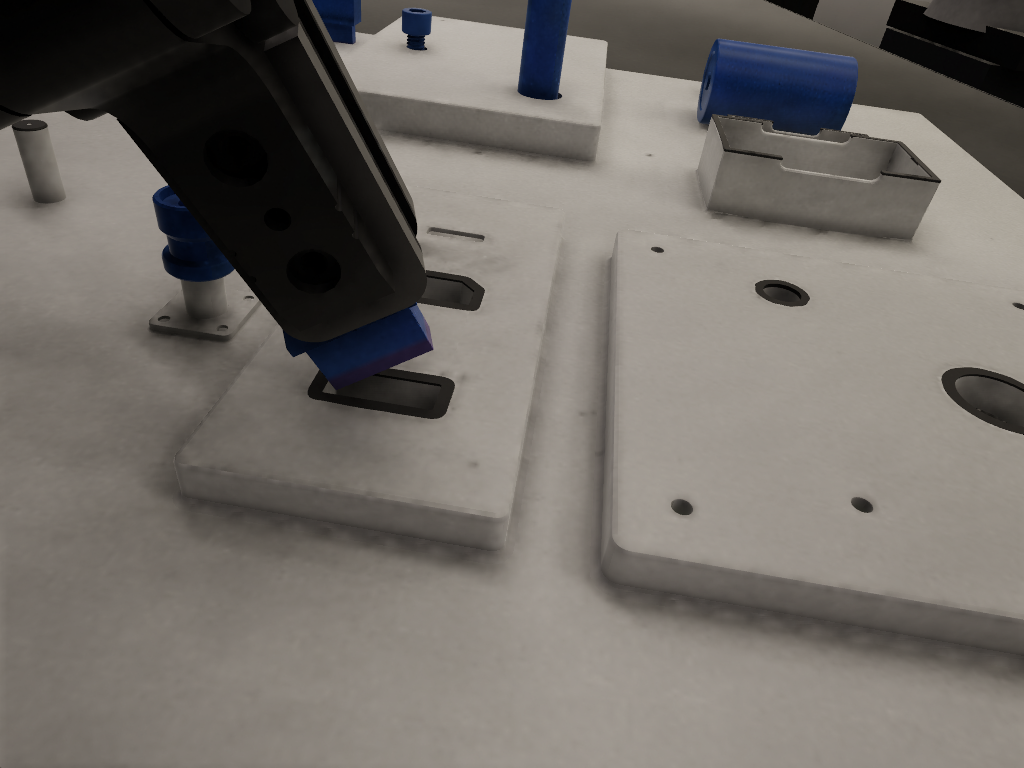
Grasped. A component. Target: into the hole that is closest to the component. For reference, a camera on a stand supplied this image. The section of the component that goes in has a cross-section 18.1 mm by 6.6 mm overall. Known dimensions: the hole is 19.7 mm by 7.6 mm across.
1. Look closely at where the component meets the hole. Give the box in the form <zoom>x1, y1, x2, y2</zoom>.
<zoom>240, 250, 490, 500</zoom>
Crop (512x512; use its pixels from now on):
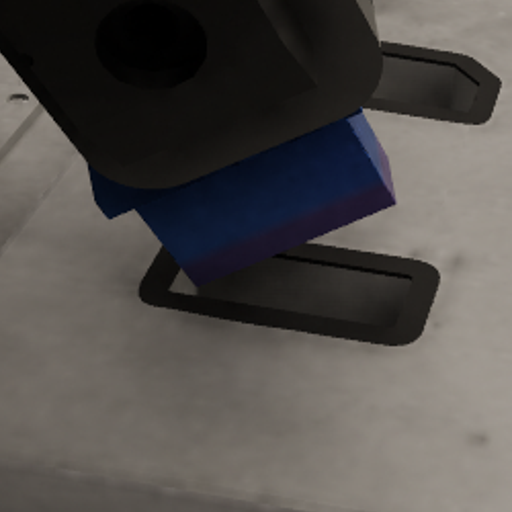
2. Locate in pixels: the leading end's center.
(294, 222)
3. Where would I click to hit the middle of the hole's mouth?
(291, 282)
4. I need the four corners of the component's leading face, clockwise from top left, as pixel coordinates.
(196, 239), (388, 158), (397, 205), (196, 289)
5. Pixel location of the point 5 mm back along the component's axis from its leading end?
(265, 179)
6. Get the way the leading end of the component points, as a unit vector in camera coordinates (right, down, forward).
[0.34, 0.67, 0.66]
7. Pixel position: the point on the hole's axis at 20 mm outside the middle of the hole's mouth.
(290, 77)
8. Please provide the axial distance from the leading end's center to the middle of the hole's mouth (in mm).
6.1 mm
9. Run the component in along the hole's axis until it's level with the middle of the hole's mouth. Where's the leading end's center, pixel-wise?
(294, 280)
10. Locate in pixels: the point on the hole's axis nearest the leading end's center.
(291, 224)
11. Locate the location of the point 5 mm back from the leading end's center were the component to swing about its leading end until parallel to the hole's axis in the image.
(293, 172)
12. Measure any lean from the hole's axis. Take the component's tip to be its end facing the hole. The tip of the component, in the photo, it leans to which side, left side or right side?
right
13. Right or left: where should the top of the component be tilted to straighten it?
right
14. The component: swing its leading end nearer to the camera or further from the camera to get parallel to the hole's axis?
Nearer
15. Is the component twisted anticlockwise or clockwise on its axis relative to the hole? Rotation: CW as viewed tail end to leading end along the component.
Anticlockwise
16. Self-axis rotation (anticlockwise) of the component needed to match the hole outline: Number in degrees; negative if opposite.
-18
